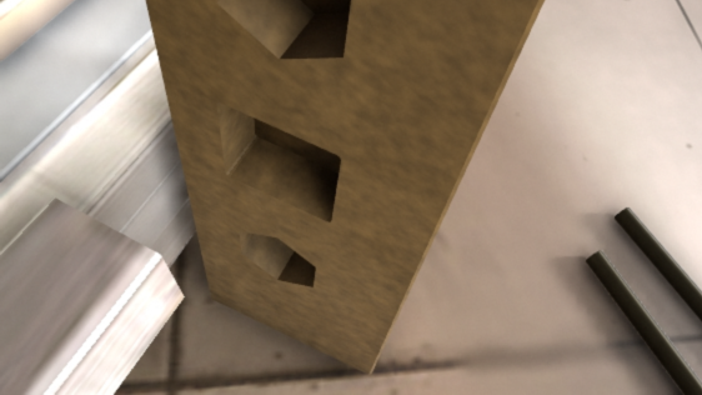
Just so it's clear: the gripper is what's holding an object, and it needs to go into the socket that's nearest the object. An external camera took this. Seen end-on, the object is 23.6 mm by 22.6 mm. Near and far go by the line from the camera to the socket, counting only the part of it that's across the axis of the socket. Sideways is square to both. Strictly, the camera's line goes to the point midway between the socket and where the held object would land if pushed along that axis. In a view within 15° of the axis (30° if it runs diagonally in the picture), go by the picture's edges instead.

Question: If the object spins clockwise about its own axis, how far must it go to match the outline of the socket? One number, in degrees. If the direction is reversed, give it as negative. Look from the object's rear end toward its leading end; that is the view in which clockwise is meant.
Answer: 2
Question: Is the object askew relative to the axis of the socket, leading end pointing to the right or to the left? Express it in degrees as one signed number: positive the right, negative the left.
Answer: 1
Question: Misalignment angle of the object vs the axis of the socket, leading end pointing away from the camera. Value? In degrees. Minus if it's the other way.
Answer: -5
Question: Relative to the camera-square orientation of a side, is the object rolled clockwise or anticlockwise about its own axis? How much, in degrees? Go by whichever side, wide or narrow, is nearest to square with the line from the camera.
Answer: anticlockwise, 27 degrees
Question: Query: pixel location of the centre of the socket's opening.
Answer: (278, 166)
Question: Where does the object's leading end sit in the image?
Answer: (122, 250)
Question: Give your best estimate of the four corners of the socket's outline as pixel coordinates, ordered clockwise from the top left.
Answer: (216, 101), (341, 157), (331, 223), (225, 174)
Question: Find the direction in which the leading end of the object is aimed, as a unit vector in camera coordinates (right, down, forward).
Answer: [0.44, -0.74, 0.51]
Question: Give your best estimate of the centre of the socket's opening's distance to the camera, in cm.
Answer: 13.8 cm
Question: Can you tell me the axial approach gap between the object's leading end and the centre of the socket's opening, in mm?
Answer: 32.6 mm
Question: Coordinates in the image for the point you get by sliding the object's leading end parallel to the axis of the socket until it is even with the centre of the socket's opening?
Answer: (216, 133)
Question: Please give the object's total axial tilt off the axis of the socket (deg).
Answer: 5 degrees
